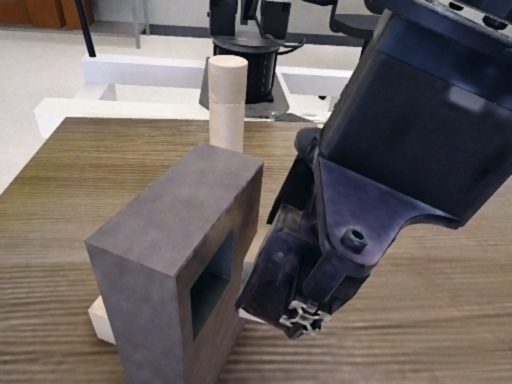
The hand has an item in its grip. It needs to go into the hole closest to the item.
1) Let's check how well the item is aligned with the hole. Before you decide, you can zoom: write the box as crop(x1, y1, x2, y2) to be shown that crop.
crop(80, 84, 380, 384)
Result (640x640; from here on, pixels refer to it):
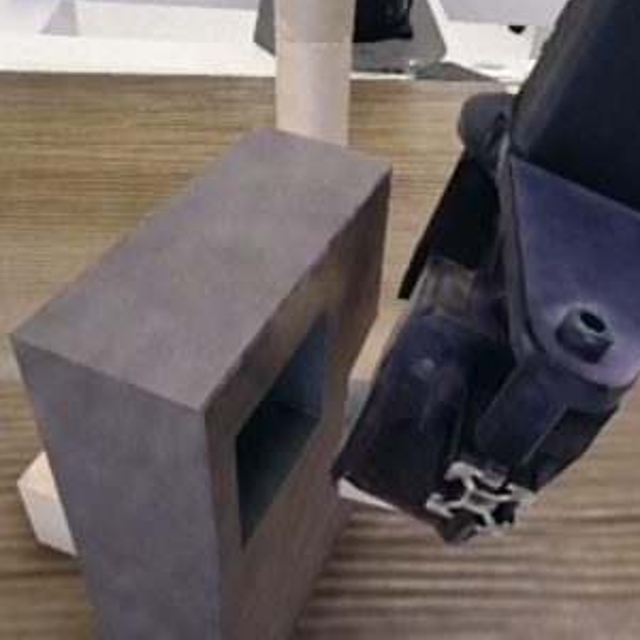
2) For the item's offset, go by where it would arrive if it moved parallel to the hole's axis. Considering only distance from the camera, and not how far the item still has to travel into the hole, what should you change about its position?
Move it closer to the camera
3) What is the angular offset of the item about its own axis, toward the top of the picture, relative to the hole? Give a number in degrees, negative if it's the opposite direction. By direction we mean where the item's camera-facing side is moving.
11
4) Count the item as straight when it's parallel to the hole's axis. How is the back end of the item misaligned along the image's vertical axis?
Tilted up
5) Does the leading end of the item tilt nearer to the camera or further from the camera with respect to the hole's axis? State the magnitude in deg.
3 degrees nearer
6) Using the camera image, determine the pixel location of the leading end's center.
(363, 390)
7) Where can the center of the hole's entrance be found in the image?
(285, 426)
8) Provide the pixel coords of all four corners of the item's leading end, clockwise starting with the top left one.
(387, 292), (375, 402), (337, 497), (347, 374)
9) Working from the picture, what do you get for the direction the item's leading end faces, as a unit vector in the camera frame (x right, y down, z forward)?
[-0.97, -0.18, 0.18]
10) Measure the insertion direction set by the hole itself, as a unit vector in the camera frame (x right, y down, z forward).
[-0.92, -0.28, 0.26]
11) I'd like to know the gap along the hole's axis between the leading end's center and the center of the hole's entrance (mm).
9
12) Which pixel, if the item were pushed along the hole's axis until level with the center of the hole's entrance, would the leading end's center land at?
(324, 375)
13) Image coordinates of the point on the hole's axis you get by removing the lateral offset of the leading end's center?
(328, 443)
